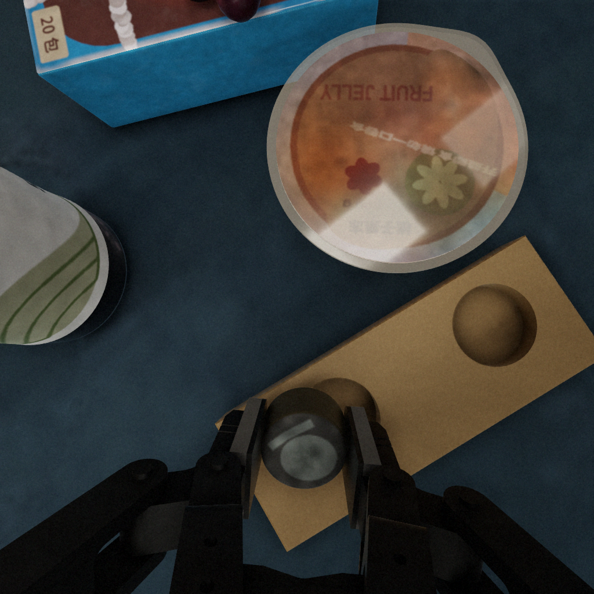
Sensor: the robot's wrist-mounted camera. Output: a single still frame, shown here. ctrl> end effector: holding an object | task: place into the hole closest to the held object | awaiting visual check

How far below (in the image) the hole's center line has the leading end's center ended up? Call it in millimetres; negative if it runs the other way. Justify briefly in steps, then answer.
Leading end at (304, 424), hole at (338, 420)
Gap along the axis ≈ 14.5 mm
Pushed straight in, it lands at (305, 416)
Its miss has a component of 3.4 px toward the top of the picture
Scale that way ≈ 2.46 px/mm
Offset = 3.4 / 2.46 = 1.4 mm
Final answer: -1.4
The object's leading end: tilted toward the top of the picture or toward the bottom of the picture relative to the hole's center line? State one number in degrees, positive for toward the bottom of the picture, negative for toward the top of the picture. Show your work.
Leading end at (304, 424)
10 mm back along its center line: (303, 439)
If it were straight, that would be at (303, 431)
The difference has a component of 8.5 px toward the bottom of the picture
At about 2.9 px/mm, that's 8.5 / 2.9 = 2.9 mm
Its tail end leans asin(2.9 / 10) = 17° that way, so its leading end points toward the top of the picture
Final answer: -17
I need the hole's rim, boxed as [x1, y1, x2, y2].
[296, 377, 380, 463]
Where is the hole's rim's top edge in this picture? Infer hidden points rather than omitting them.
(338, 377)
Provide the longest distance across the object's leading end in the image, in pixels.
81
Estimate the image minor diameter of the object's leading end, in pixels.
73
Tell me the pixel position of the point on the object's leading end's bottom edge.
(304, 460)
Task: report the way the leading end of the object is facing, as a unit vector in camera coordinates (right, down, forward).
[0.04, -0.21, 0.98]
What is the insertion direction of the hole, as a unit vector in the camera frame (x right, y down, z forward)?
[0.04, 0.09, 1.00]
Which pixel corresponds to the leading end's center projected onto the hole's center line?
(341, 428)
